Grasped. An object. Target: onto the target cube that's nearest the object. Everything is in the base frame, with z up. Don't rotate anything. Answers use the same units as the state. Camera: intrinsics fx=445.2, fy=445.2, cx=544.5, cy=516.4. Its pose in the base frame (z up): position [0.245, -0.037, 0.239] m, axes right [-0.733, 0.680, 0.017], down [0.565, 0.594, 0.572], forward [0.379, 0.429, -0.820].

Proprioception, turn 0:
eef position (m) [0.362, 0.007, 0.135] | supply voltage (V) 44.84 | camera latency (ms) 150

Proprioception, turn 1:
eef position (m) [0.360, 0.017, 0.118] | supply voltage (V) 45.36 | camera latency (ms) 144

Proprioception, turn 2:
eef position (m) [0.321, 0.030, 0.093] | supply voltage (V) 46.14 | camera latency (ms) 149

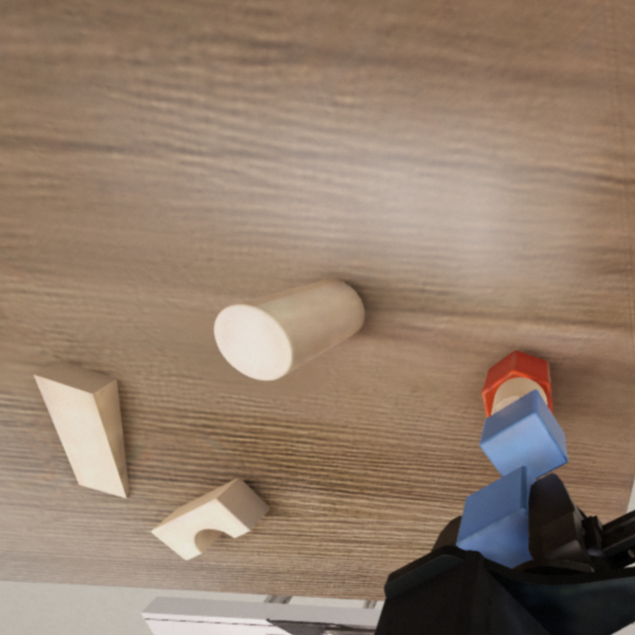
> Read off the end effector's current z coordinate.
0.093 m
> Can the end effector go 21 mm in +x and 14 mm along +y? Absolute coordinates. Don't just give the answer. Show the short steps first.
Now at [0.321, 0.030, 0.093]
Move by [0.021, 0.014, 0.000]
x: 0.321 + 0.021 = 0.342
y: 0.030 + 0.014 = 0.044
z: 0.093 + 0.000 = 0.093
=> [0.342, 0.044, 0.093]
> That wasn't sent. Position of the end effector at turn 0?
[0.362, 0.007, 0.135]
